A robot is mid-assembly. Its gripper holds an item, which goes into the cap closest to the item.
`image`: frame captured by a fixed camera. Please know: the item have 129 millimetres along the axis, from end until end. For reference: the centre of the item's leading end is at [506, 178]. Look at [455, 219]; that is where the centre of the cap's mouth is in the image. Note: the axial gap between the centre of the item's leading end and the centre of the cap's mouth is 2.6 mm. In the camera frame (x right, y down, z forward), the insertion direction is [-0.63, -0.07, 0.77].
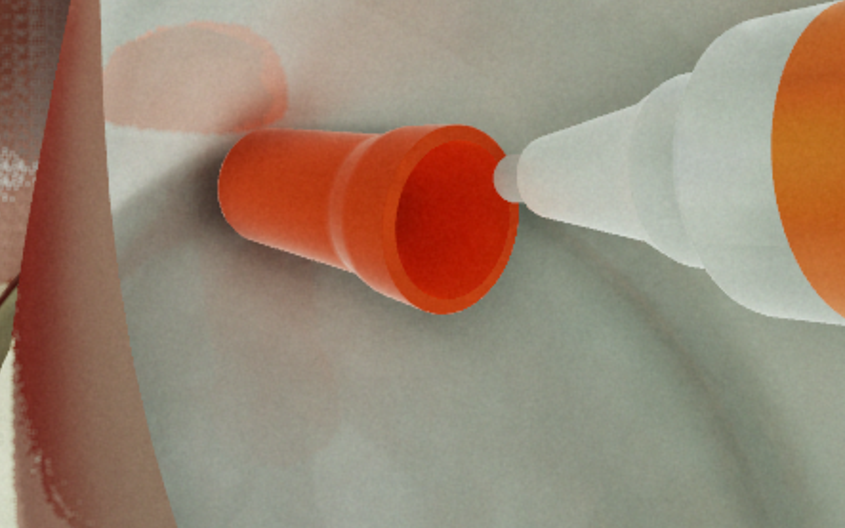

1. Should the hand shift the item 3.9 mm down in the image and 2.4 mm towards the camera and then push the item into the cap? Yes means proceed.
No. Swing the item's back end 6° down in the image and 12° away from the camera, pivoting on its leading end. Then make that move, and slide it straight in.
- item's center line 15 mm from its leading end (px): [647, 172]
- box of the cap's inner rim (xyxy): [395, 140, 509, 298]
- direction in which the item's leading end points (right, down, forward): [-0.48, 0.06, 0.87]
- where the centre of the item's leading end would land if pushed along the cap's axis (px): [483, 175]
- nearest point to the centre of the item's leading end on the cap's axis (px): [478, 224]
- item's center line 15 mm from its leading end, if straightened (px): [675, 201]
